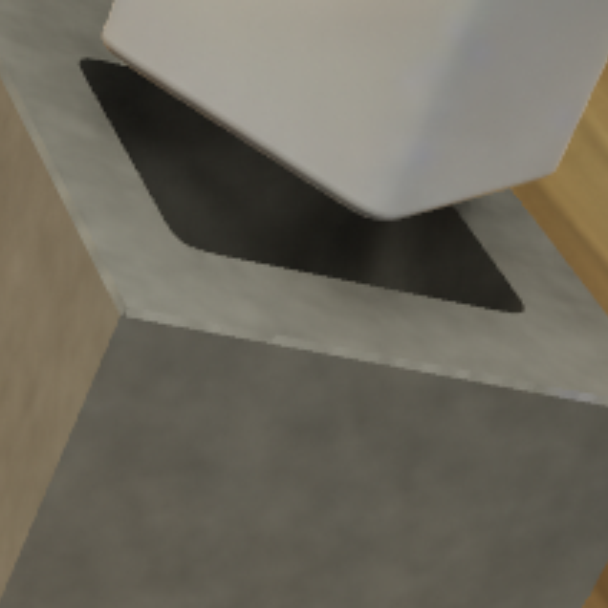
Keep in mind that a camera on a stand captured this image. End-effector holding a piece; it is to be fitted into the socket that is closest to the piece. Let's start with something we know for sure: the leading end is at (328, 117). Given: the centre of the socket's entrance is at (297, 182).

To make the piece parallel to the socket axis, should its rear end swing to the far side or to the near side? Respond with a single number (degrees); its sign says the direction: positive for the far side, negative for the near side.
0

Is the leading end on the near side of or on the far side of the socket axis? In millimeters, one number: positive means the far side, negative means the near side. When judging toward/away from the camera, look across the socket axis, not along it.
-0.2

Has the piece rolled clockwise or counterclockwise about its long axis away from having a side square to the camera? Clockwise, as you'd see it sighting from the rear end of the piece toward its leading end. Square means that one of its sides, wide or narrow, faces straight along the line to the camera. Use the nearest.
clockwise

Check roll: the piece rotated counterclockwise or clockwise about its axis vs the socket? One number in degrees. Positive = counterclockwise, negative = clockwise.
35

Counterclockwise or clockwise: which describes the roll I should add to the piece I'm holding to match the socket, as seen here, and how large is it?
Clockwise, 35°.

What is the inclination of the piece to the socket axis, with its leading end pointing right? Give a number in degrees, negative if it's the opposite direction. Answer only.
1

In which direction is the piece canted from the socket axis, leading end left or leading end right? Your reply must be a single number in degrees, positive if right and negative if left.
1
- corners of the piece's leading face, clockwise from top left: (84, 47), (288, 16), (560, 183), (375, 235)
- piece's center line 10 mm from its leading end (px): (367, 25)
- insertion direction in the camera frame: [-0.36, 0.81, 0.45]
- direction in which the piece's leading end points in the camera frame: [-0.34, 0.83, 0.45]
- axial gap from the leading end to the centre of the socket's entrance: 7.6 mm
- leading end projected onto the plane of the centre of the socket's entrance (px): (298, 184)
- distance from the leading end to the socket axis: 0.3 mm
